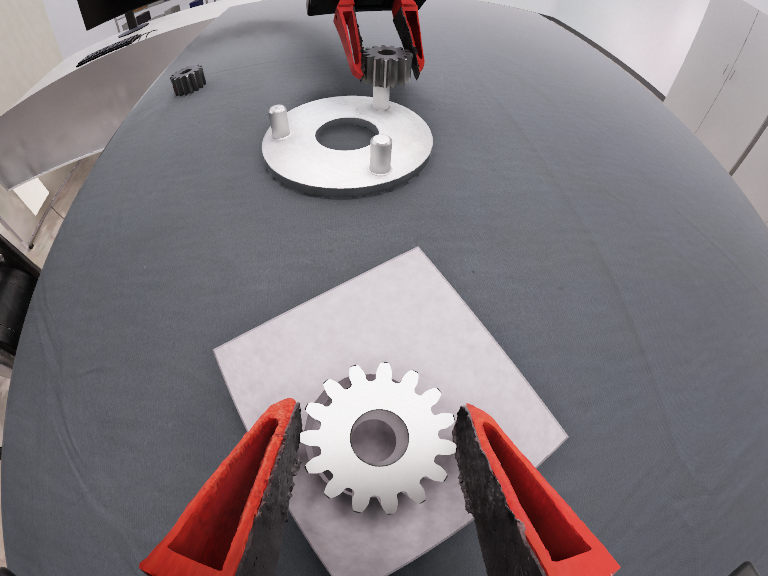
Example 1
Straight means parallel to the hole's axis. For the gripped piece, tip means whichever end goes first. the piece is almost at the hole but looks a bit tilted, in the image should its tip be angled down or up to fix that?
its tip should be angled down.
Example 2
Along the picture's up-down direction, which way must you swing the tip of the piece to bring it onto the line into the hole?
Downward
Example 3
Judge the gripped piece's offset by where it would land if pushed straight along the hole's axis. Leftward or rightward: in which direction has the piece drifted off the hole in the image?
Rightward
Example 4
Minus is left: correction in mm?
-2.0 mm
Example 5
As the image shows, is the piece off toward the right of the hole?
Yes
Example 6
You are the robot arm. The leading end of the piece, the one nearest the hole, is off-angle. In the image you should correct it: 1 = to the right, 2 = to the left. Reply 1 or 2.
1
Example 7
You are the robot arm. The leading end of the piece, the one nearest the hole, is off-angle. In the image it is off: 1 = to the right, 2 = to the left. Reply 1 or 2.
2
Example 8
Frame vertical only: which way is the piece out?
Toward the bottom
